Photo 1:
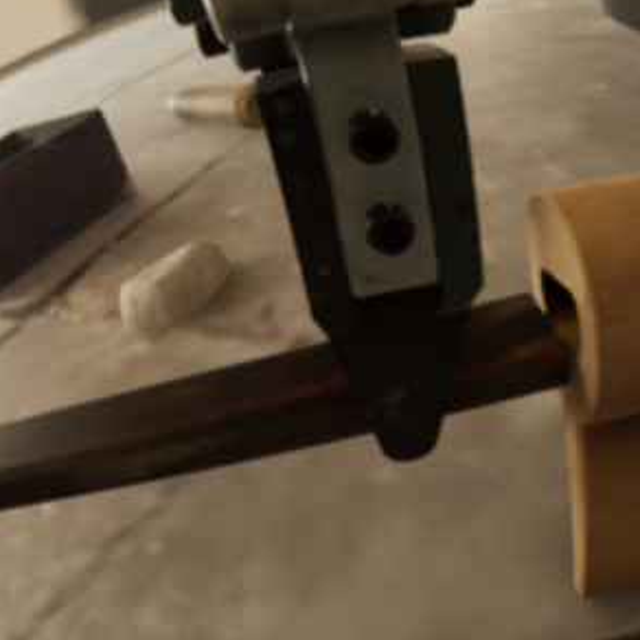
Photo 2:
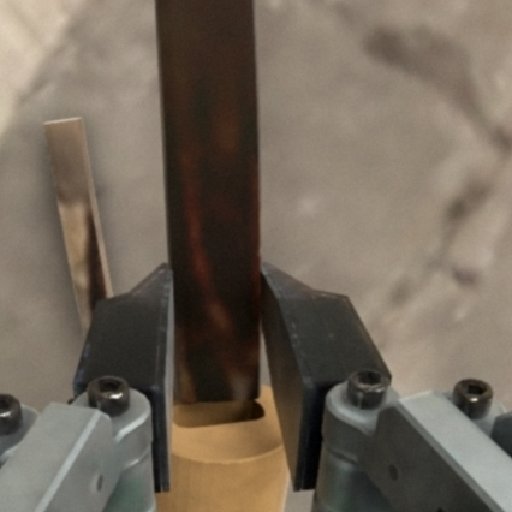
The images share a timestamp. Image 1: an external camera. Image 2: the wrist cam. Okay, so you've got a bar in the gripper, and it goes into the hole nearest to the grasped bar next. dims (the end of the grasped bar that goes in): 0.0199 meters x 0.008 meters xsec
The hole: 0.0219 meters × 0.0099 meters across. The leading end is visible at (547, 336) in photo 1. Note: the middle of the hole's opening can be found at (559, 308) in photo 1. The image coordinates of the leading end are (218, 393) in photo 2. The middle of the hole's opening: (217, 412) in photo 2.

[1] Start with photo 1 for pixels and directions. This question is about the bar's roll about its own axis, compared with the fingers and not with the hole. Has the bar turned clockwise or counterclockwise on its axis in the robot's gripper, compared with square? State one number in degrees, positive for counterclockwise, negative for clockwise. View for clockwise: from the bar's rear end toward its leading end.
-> -1
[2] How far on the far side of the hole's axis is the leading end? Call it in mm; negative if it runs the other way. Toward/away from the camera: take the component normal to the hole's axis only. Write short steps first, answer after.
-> Photo 1: leading end at (547, 336), hole at (559, 308)
Photo 2: leading end at (218, 393), hole at (217, 412)
Let g be the gap along the axis, d the offset away from photo 1's camera, and s the offset downward in photo 1
s ≈ 3.8 mm
In photo 1 it looks 2.9 mm out along the axis: 0.97 g + 0.23 d = 2.9
In photo 2 it looks -0.2 mm across the axis (right is positive): 0.77 d - 0.64 s = -0.2
Solving: g = 2.3 mm, d = 2.9 mm
So: 2.9
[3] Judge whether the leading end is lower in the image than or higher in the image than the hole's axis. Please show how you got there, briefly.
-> Leading end at (547, 336), hole at (559, 308)
Gap along the axis ≈ 2.3 mm
Pushed straight in, it lands at (560, 333)
Its miss has a component of 24.4 px toward the bottom of the picture
Scale that way ≈ 6.33 px/mm
Offset = 24.4 / 6.33 = 3.9 mm
So: Lower
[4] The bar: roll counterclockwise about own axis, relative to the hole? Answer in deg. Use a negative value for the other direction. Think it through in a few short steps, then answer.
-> Across its leading end, its midline runs from (546, 315) to (548, 356)
Matched to the hole, that would run from (544, 312) to (550, 359)
So it's rolled about 15° clockwise
So: -15
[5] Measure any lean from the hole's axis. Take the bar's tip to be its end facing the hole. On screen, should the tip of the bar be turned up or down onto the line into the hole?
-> down
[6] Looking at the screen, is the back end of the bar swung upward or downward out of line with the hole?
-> downward
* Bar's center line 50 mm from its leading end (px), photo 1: (251, 407)
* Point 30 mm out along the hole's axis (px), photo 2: (227, 290)
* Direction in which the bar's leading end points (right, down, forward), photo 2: [0.05, 0.98, 0.20]
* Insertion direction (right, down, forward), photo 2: [-0.04, 0.98, 0.18]
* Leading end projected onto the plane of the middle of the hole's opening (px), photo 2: (217, 401)
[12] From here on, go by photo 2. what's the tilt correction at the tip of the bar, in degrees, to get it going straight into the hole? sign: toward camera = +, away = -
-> +2°
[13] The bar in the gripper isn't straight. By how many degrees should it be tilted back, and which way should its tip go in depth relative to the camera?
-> 2°, tip toward the camera
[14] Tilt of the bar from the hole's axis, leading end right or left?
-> Right
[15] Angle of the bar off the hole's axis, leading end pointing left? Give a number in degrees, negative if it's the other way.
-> -5
